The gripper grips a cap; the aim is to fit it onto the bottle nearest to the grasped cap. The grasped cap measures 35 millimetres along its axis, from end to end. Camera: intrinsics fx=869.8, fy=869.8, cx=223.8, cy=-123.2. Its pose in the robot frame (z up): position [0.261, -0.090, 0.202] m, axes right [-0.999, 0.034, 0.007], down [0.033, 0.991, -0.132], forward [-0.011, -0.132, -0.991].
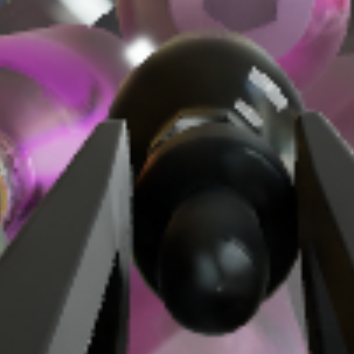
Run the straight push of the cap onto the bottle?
Not yet. Move the cap 1 mm left and 3 mm up in the image. Then push it straight on.
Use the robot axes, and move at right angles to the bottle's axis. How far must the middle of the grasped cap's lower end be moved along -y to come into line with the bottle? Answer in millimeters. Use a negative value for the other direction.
3
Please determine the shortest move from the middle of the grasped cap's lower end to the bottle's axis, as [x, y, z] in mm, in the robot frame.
[1.4, -3.2, 0.0]
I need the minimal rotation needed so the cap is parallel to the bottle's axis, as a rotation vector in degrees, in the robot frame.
[0, 0, 0]
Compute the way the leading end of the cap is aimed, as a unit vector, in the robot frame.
[0.00, -0.01, -1.00]
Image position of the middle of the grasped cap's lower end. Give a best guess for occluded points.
(215, 203)
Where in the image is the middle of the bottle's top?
(204, 176)
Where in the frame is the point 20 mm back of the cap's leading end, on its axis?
(213, 246)
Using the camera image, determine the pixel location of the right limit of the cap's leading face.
(295, 203)
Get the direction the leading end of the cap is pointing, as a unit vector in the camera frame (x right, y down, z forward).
[0.00, 0.13, 0.99]
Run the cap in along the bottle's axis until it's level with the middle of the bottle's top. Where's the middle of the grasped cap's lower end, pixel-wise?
(215, 199)
